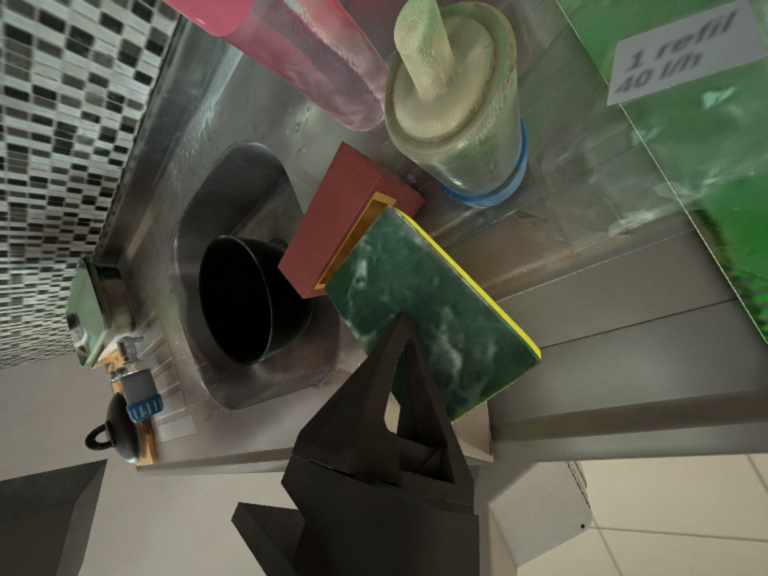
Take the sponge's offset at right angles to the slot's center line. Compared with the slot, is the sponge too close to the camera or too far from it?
Too close

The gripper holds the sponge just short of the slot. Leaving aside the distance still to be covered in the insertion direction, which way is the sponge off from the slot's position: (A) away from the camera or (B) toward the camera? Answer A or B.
B

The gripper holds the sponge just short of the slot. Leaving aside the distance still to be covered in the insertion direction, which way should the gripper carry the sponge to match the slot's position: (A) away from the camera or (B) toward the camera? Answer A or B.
A

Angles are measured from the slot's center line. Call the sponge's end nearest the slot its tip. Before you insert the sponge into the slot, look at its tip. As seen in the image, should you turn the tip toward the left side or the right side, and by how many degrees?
The left side, 5 degrees

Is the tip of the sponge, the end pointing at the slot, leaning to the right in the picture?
Yes

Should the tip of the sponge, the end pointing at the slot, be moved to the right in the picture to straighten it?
No

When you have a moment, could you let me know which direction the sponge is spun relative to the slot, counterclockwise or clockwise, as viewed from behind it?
Clockwise

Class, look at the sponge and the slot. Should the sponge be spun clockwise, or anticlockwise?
anticlockwise

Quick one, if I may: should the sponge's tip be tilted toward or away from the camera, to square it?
Toward

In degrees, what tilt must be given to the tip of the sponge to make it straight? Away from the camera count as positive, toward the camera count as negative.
-5°
